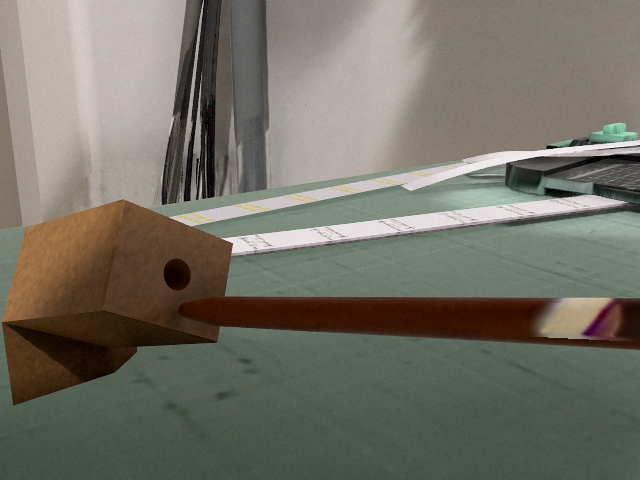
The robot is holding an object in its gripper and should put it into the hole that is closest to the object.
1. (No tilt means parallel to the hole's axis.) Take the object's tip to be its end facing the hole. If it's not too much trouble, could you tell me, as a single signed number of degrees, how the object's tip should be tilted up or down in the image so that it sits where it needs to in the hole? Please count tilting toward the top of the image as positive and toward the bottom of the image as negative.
-4°
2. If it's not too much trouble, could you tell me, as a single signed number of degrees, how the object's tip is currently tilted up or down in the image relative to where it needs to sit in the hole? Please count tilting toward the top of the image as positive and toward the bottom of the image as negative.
+4°
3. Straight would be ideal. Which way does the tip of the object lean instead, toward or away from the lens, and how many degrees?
Away from the lens, 2°
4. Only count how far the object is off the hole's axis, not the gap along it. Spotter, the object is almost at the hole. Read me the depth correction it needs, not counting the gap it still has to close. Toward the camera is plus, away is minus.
-1 mm
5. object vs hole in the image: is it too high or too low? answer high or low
low
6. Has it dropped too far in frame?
Yes
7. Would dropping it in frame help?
No
